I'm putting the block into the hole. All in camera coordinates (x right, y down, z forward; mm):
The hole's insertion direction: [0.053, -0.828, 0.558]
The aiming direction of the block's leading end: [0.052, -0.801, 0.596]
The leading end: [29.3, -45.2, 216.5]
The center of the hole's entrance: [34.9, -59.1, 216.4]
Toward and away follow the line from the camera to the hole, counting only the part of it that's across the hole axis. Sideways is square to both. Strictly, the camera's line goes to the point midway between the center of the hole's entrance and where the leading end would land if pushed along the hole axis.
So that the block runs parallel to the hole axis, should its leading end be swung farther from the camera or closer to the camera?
Closer

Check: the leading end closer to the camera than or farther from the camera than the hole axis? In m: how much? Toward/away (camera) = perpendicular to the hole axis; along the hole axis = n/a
Farther, 0.0070 m

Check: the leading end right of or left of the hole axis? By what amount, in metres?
Left, 0.0061 m

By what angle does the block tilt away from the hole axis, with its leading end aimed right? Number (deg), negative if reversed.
-0.4
